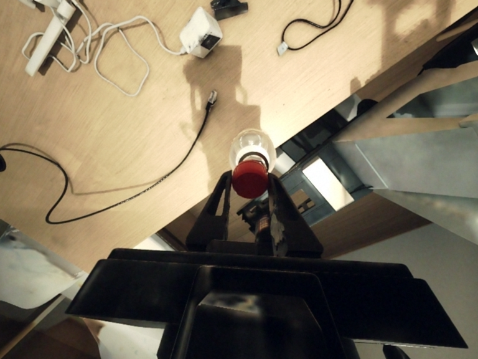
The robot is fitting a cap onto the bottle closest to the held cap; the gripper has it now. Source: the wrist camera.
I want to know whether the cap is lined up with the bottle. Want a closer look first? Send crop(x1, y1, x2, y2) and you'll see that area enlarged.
crop(210, 130, 310, 230)
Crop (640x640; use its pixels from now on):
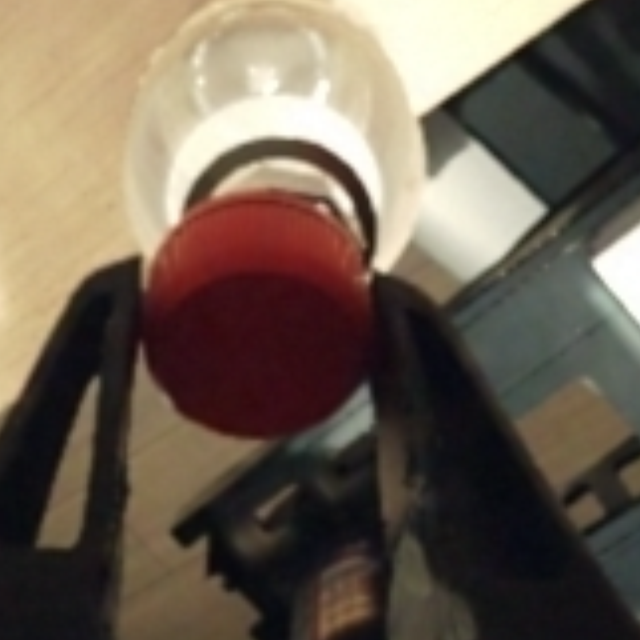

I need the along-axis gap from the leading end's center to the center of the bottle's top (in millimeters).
7 mm

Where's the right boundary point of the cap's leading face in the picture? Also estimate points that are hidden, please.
[365, 281]

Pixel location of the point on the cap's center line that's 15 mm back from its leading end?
[257, 350]

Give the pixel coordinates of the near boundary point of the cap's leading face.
[248, 189]

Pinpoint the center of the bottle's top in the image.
[280, 268]

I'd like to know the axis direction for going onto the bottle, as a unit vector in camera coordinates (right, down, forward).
[0.07, -0.38, 0.92]

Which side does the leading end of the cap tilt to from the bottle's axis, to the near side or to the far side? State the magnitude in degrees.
Near side, 11 degrees

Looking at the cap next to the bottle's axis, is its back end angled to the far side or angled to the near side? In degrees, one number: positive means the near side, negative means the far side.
-11

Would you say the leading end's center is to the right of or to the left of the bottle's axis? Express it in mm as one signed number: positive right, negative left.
-4

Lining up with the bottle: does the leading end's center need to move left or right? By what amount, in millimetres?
Right, 4 mm

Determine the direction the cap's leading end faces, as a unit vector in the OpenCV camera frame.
[0.05, -0.56, 0.83]

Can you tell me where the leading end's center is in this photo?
[255, 287]

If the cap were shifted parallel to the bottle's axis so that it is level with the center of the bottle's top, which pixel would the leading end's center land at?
[255, 272]
